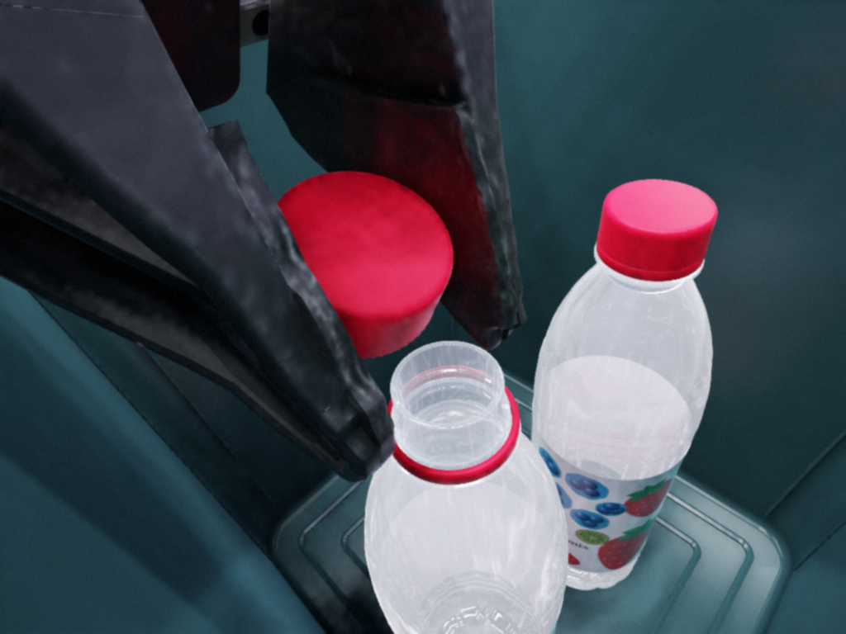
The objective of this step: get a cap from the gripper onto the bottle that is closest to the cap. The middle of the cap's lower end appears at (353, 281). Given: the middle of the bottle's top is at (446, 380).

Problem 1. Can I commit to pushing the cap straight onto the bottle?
Not yet. Swing the cap's upper end 18° left and 20° farther from the camera, pivoting on its bottom. Move the cap 0.0146 m right and 0.0052 m closer to the camera. Then push it straight on.
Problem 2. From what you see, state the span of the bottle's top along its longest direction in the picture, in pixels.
115 px
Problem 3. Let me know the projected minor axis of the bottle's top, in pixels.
89 px
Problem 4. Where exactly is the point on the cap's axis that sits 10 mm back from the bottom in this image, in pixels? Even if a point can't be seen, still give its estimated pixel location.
(362, 248)
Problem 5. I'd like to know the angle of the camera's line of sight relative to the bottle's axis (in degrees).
40°
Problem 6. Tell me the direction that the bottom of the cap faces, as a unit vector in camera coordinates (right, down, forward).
[-0.25, 0.50, 0.83]
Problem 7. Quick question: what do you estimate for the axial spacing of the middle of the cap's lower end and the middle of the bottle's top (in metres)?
0.0266 m
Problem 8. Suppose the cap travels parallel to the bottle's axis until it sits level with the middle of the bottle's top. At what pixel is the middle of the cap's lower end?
(377, 375)
